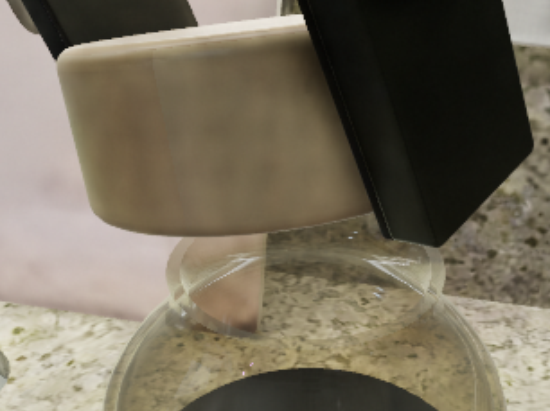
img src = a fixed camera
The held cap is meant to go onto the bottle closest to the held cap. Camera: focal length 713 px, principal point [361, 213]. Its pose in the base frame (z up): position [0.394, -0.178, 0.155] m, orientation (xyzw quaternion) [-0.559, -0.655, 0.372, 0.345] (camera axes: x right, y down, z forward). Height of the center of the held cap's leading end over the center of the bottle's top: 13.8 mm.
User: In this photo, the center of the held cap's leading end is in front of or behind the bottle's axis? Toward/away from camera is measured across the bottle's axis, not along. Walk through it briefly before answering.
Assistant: Lower end at [282, 180], bottle at [307, 260]
Gap along the axis ≈ 13.8 mm
Pushed straight on, it lands at [284, 264]
Its miss has a component of 4.3 px toward the viewer
Scale that way ≈ 3.68 px/mm
Offset = 4.3 / 3.68 = 1.2 mm
Final answer: in front
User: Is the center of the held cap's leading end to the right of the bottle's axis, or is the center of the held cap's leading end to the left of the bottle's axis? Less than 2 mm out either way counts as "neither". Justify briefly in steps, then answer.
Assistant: Lower end at [282, 180], bottle at [307, 260]
Gap along the axis ≈ 13.8 mm
Pushed straight on, it lands at [284, 264]
Its miss has a component of 23.7 px to the left
Scale that way ≈ 6.79 px/mm
Offset = 23.7 / 6.79 = 3.5 mm
Final answer: left
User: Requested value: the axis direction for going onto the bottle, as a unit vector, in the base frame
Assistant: [0.00, 0.00, -1.00]
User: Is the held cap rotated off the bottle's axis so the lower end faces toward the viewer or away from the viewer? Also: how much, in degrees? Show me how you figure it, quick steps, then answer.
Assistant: If it were straight, the held cap would be seen about 64° from end-on
It's seen about 76° from end-on
Its top leans 76 - 64 = 12° away from the viewer, so its lower end points toward the viewer
Final answer: toward, 12 degrees
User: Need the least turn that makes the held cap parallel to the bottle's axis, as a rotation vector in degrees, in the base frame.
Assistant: [-10, 10, 0]
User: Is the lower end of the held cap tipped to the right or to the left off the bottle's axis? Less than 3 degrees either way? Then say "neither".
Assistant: right
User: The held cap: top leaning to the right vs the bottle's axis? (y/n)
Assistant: no
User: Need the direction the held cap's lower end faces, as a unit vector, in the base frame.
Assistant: [0.18, 0.17, -0.97]
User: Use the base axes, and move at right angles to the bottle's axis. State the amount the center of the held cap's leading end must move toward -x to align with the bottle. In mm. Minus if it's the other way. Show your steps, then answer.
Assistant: Move to the right ≈ 3.5 mm, along [-0.22, 0.98, 0.00]
Move away from the viewer ≈ 1.2 mm, along [-0.98, -0.22, 0.00]
x: 3.5 × -0.22 + 1.2 × -0.98 = -1.9 mm
Final answer: 1.9
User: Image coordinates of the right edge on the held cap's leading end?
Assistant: [460, 157]
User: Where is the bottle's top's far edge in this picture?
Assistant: [305, 195]
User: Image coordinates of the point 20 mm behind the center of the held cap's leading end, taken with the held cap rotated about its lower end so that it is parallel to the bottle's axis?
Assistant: [279, 36]
